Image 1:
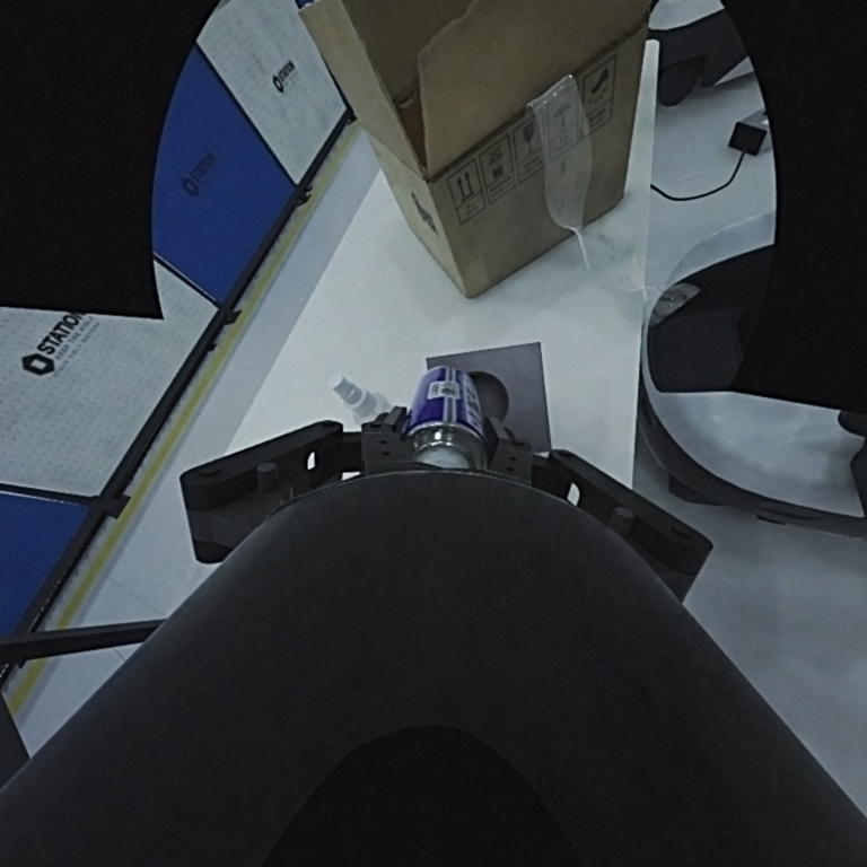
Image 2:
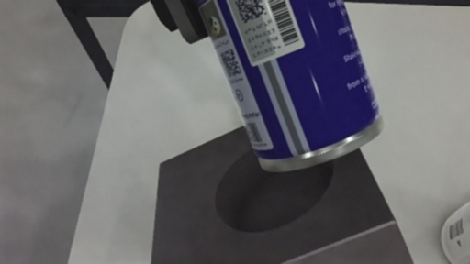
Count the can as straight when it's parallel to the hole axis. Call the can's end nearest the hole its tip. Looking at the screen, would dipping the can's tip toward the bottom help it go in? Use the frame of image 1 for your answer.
Yes

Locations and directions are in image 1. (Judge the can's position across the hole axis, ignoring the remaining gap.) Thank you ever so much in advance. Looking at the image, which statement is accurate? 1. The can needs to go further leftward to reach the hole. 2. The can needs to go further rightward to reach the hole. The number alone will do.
2

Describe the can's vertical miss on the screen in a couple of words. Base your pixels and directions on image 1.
Too far up
